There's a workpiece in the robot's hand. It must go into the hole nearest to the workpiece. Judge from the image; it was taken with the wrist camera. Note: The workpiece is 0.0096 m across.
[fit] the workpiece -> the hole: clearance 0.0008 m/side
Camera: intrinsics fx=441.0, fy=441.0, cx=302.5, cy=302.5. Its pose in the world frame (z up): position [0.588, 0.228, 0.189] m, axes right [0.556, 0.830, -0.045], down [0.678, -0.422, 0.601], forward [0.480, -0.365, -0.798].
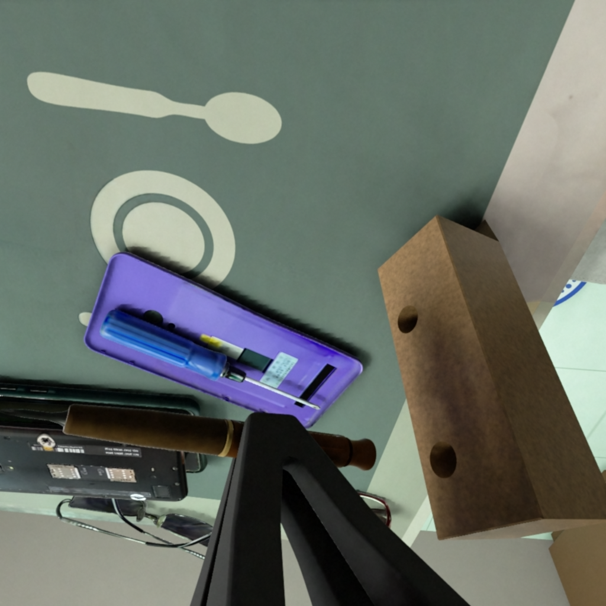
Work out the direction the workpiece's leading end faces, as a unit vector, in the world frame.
[0.86, 0.44, -0.25]

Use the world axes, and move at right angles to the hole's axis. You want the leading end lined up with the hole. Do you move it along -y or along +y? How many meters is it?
+y, 0.0079 m

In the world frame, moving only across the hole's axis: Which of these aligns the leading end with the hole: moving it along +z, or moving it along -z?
+z

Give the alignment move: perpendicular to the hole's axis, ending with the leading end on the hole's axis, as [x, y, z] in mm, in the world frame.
[-2.8, 7.9, 4.3]

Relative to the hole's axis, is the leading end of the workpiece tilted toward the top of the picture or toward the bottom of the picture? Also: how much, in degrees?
Down, 1°

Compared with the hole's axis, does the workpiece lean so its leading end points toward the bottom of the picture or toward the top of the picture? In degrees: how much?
Down, 1°

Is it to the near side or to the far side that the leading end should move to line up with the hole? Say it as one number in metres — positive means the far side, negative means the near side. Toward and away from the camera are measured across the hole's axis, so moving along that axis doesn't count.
-0.0094

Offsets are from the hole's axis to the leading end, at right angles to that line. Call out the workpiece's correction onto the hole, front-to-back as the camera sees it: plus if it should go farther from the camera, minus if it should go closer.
-9.4 mm
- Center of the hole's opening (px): (442,459)
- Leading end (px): (367,454)
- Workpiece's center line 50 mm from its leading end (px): (215,436)
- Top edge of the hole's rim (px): (442,441)
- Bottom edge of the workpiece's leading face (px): (366,471)
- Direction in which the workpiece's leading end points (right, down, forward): [0.86, 0.25, 0.45]
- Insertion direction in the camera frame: [0.86, 0.23, 0.46]

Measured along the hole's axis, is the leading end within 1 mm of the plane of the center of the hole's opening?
No
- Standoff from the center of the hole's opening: 0.0225 m
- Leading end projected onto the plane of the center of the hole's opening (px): (421,459)
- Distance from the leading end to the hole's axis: 0.0094 m
